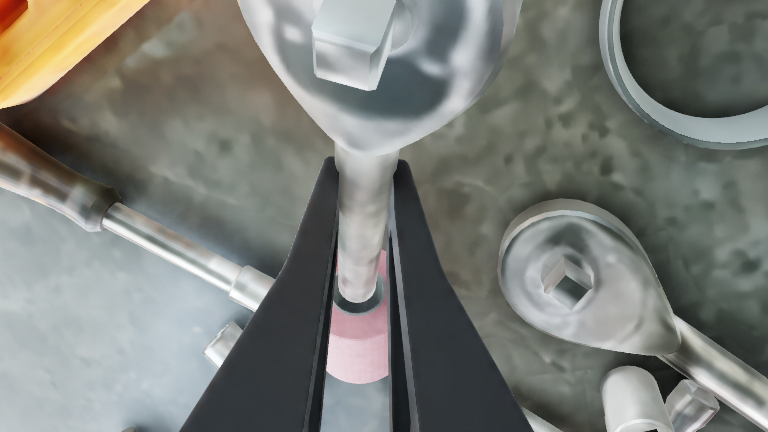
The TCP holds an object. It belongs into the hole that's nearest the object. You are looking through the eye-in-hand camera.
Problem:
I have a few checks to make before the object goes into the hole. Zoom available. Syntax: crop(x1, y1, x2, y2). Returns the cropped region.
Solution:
crop(260, 200, 410, 350)
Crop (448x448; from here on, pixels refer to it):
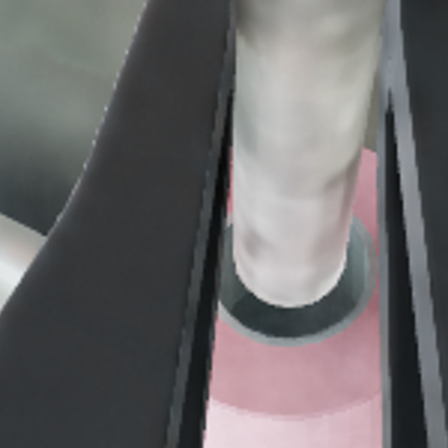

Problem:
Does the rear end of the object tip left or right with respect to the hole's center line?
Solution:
Right

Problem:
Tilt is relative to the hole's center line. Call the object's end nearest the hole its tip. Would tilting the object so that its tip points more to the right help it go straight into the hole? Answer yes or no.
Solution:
yes

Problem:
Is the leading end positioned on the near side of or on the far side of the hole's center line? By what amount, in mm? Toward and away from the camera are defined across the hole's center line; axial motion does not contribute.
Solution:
0.3 mm to the near side

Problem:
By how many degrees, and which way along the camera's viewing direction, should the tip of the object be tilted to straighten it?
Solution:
10° toward the camera

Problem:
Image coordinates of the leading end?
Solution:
(289, 257)

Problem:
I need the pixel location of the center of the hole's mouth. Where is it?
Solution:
(290, 266)

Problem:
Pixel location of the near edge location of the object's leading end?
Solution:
(292, 311)

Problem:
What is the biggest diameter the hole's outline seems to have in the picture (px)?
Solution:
157

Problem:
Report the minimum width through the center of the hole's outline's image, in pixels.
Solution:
138

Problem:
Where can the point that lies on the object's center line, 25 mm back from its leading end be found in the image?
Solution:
(295, 176)

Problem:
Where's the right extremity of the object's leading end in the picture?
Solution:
(344, 254)

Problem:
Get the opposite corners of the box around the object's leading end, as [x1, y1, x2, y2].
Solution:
[234, 205, 344, 310]

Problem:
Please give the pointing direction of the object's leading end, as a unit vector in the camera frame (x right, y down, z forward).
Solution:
[-0.07, 0.43, 0.90]

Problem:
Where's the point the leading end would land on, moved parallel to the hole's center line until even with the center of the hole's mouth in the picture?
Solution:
(290, 269)
